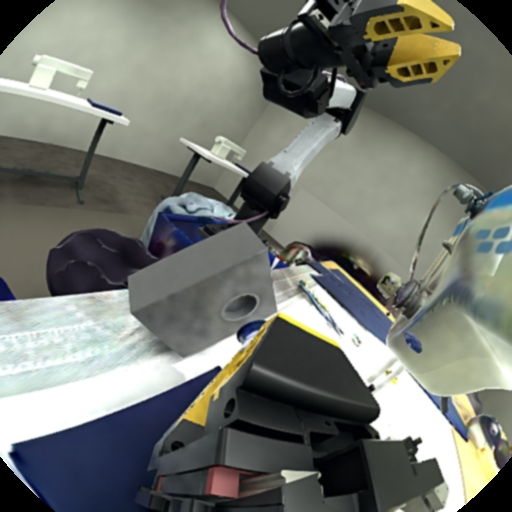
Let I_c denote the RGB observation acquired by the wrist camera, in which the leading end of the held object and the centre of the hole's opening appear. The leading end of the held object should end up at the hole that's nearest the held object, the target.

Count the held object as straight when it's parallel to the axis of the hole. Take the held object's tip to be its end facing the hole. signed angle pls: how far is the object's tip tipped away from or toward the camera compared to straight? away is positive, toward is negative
+7°
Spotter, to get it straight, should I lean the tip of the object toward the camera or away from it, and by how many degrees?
Toward the camera, 7°
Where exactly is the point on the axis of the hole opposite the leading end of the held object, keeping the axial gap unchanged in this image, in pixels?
(256, 335)
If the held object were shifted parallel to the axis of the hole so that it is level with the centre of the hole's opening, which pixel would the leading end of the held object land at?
(238, 303)
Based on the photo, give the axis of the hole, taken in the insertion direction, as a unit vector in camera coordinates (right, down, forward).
[-0.44, -0.60, 0.67]
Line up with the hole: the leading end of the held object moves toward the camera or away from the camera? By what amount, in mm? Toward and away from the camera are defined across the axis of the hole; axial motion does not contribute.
away, 6.0 mm
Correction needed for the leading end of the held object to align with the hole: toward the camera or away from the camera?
away
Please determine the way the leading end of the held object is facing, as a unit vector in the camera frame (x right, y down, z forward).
[-0.31, -0.56, 0.77]
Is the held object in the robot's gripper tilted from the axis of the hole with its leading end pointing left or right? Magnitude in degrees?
right, 7°
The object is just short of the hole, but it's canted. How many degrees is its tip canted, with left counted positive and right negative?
-7°
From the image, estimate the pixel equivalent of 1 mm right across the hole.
1.5
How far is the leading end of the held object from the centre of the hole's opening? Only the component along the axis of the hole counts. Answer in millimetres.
23.5 mm
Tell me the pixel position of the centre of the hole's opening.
(240, 307)
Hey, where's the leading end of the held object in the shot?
(254, 331)
